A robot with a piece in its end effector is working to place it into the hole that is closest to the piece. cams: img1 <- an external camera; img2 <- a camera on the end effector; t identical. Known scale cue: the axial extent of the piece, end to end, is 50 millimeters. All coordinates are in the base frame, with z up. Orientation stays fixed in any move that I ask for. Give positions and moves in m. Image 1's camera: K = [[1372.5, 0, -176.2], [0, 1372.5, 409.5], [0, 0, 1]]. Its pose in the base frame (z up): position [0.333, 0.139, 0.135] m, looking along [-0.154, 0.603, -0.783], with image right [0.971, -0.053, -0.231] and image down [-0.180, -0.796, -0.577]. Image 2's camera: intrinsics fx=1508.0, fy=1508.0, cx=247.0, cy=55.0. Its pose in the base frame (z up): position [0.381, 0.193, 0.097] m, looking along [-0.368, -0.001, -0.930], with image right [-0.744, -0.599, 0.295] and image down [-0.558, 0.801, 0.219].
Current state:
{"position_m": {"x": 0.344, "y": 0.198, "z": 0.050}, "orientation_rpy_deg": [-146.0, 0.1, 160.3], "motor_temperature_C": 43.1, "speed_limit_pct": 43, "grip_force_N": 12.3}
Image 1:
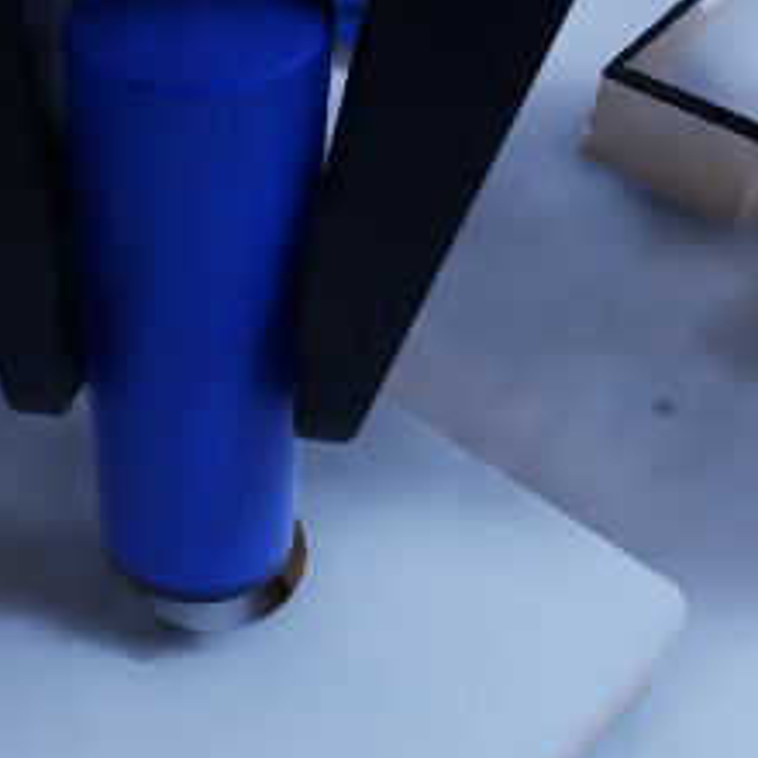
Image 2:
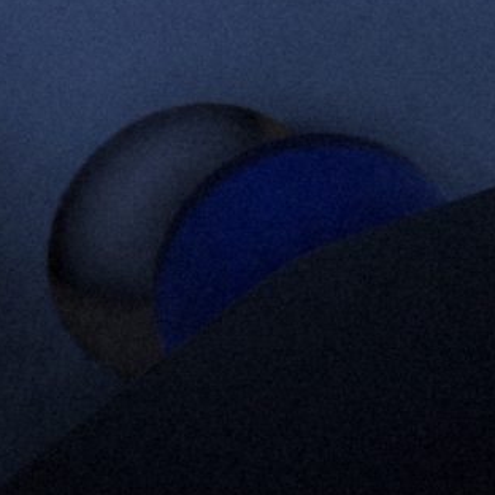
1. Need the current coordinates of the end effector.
{"x": 0.344, "y": 0.198, "z": 0.050}

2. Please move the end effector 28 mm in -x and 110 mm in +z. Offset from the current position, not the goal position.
{"x": -0.028, "y": 0.000, "z": 0.110}
